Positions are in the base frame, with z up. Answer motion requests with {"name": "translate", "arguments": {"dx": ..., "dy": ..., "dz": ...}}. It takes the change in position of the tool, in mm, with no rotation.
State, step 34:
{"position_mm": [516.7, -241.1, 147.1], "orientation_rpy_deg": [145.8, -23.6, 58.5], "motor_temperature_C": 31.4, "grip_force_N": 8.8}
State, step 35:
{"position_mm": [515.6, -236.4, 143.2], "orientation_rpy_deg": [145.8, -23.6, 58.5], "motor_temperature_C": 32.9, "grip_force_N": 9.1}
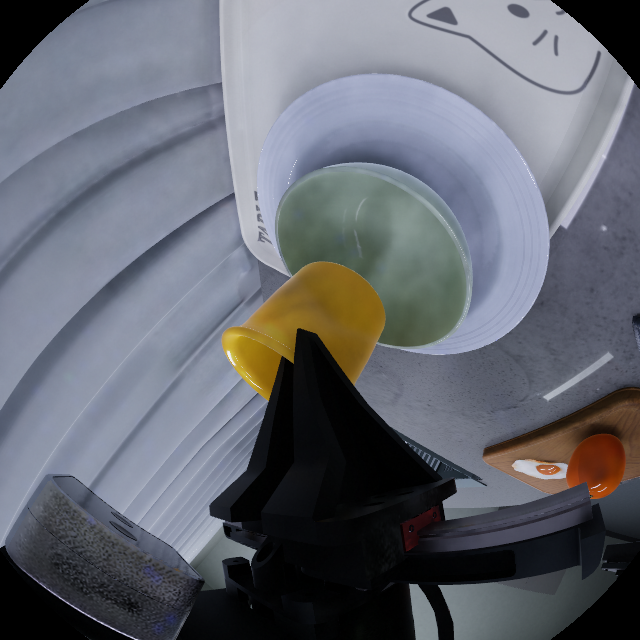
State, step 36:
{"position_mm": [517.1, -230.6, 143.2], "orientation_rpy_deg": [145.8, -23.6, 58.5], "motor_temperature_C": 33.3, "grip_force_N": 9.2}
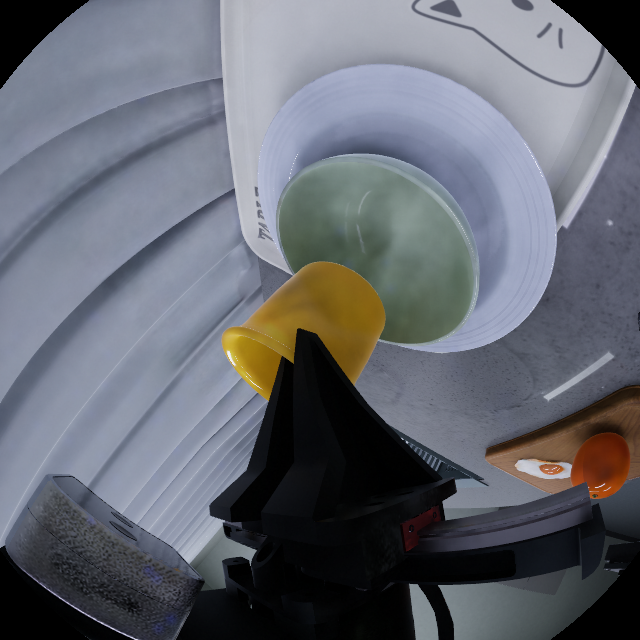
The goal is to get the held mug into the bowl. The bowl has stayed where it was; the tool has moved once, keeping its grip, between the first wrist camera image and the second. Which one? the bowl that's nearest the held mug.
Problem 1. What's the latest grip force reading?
9.2 N

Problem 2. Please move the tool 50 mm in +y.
{"name": "translate", "arguments": {"dx": 0.0, "dy": 50.0, "dz": 0.0}}
